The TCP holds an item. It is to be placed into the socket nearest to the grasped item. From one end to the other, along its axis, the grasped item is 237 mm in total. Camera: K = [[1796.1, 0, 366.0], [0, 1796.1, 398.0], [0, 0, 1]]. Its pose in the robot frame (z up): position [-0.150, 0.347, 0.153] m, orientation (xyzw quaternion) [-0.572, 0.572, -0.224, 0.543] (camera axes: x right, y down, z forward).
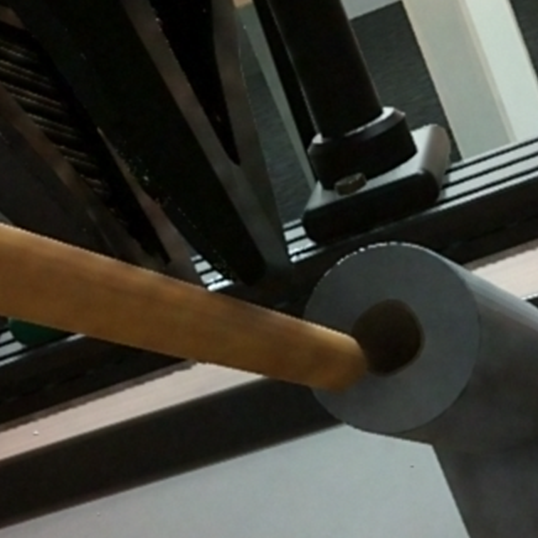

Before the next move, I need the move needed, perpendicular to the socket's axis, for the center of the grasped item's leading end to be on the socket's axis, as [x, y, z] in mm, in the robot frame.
[2.2, -3.6, 3.5]

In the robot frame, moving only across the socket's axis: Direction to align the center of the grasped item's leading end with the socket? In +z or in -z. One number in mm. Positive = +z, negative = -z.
+3.5

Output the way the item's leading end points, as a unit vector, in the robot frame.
[0.87, 0.05, -0.49]

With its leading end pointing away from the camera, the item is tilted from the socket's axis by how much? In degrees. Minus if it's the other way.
0

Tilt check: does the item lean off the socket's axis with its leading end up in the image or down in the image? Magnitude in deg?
0°

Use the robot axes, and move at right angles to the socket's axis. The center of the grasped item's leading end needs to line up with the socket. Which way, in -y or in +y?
-y

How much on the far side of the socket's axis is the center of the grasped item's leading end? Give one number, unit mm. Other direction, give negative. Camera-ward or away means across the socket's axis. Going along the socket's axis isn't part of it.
+0.9
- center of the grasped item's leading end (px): (344, 364)
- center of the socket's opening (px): (387, 338)
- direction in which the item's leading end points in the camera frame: [0.34, 0.08, 0.94]
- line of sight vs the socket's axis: 20°
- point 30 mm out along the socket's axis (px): (310, 310)

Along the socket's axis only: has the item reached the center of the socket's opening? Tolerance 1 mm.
no
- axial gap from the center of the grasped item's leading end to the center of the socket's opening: 10.6 mm
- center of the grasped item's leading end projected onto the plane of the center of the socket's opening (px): (370, 372)
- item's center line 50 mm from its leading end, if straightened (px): (186, 318)
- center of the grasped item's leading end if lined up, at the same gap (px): (362, 329)
